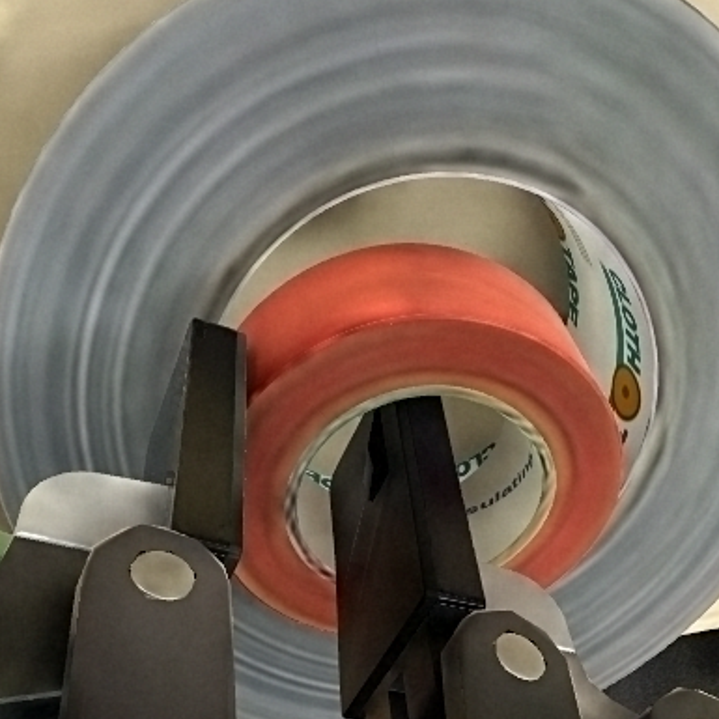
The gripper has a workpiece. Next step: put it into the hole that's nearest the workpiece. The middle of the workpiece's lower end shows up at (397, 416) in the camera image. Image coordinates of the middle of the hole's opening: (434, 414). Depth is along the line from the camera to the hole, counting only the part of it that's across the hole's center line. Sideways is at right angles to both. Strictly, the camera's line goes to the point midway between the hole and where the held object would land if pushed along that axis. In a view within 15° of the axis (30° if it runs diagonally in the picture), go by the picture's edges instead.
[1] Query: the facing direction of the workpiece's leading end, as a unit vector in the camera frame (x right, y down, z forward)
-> [-0.12, -0.58, 0.81]
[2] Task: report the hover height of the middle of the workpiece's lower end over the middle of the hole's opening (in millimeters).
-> 15.0
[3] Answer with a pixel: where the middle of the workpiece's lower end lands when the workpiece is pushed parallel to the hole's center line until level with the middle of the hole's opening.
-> (382, 380)
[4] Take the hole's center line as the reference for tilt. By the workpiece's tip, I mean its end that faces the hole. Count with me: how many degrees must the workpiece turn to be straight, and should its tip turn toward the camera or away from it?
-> 11 degrees, away from the camera.
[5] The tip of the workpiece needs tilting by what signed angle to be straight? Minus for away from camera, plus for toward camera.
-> -11°
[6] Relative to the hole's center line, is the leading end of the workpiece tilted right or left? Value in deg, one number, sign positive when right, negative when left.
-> 6
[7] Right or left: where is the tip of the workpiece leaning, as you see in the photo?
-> right
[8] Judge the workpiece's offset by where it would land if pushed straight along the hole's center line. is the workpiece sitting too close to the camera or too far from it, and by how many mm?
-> too close to the camera, 9.3 mm
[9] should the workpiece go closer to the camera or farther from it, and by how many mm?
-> farther from the camera, 9.3 mm
